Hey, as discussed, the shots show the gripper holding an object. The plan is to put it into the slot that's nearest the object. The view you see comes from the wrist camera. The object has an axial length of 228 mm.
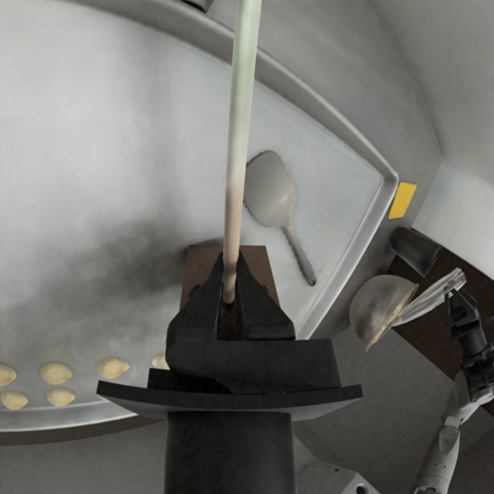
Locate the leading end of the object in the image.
(228, 295)
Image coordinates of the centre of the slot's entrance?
(229, 296)
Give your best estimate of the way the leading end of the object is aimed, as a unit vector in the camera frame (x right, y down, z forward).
[-0.08, 0.73, 0.68]
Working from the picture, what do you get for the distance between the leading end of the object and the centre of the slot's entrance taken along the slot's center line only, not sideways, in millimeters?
1.3 mm
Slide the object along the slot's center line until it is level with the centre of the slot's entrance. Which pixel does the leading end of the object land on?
(228, 296)
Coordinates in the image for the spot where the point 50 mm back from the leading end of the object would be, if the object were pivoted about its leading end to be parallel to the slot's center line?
(231, 238)
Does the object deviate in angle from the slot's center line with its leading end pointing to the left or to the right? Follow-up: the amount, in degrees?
0°
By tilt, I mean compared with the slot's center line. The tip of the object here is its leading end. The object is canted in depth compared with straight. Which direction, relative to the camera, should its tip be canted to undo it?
Toward the camera
